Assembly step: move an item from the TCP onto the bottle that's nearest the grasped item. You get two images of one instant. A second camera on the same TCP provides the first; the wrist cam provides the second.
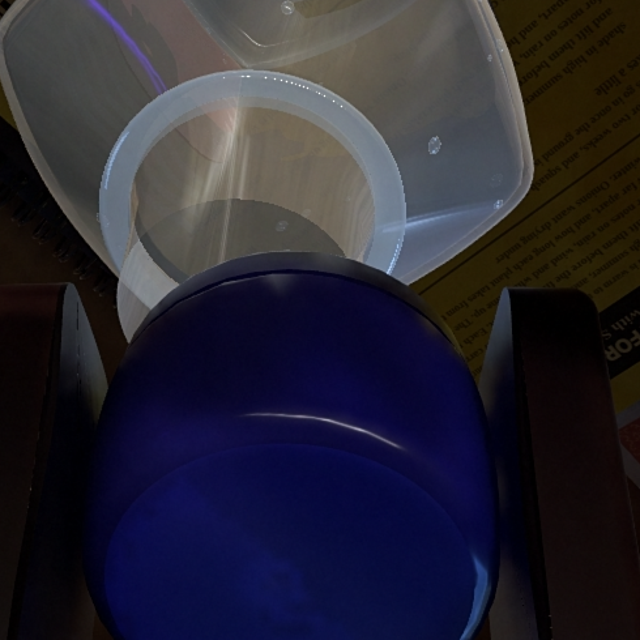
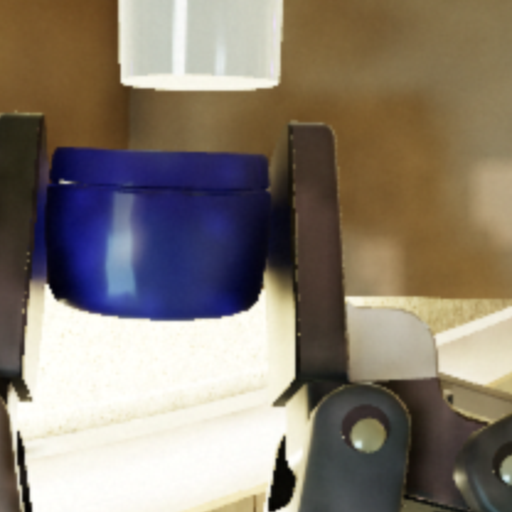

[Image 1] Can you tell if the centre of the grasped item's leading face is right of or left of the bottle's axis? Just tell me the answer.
Right
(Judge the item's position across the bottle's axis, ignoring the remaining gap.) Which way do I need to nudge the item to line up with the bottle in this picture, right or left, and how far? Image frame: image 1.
Left, 6 mm
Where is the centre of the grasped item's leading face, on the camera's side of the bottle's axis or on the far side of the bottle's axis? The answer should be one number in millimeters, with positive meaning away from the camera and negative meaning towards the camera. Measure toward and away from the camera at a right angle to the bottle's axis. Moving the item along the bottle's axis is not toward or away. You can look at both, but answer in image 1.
2
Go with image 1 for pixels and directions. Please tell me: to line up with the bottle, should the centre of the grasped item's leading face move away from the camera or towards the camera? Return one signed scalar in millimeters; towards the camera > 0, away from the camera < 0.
2
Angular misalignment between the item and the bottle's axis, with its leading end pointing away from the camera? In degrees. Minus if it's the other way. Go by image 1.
1
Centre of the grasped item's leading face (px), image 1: (294, 398)
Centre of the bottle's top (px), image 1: (238, 309)
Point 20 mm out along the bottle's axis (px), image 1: (219, 447)
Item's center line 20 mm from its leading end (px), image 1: (288, 568)
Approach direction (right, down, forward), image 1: [0.07, -0.47, 0.88]
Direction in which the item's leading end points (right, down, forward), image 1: [0.05, -0.45, 0.89]
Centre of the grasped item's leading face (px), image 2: (160, 151)
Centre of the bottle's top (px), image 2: (199, 83)
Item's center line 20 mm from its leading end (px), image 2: (154, 291)
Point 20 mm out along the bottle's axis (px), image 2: (196, 220)
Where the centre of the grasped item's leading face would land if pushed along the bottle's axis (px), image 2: (162, 81)
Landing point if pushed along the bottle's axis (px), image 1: (297, 333)
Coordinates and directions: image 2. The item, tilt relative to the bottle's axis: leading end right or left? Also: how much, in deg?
Right, 1°
